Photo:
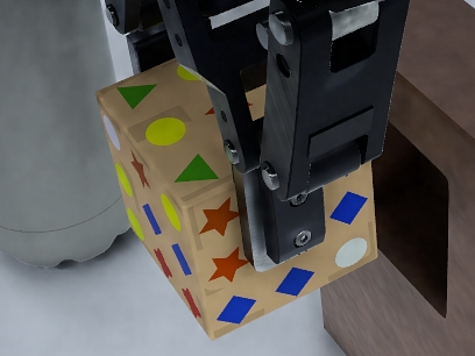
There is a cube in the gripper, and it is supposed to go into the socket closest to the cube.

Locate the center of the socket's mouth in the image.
[391, 196]
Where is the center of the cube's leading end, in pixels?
[325, 137]
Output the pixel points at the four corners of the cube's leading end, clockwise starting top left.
[268, 16], [371, 117], [381, 258], [287, 154]
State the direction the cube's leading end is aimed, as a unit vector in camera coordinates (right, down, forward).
[0.87, -0.42, 0.27]
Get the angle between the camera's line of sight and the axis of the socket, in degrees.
67.1
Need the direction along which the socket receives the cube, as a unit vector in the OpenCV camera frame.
[0.87, -0.39, 0.30]
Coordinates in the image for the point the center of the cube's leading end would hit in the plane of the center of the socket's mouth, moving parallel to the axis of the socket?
[384, 112]
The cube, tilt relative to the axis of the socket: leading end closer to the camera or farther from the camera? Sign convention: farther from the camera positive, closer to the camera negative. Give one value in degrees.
-1.5
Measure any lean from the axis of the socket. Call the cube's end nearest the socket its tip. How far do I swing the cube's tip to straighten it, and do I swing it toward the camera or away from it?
1.5°, away from the camera
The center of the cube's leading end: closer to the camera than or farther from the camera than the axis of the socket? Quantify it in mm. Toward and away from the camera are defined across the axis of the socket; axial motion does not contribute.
20.9 mm closer
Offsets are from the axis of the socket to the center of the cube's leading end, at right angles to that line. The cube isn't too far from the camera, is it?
No, it isn't.
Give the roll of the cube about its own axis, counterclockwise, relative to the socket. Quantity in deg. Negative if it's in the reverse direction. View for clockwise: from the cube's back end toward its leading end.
-1.6
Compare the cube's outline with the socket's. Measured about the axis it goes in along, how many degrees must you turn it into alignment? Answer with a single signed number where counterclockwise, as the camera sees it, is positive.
+1.6 degrees
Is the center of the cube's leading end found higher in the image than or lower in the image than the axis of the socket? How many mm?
23.4 mm higher
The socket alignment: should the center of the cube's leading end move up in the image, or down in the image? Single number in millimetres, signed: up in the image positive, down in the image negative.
-23.4
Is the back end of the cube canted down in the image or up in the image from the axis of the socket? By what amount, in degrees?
1.4° down
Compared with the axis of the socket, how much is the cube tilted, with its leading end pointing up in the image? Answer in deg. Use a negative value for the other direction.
1.4
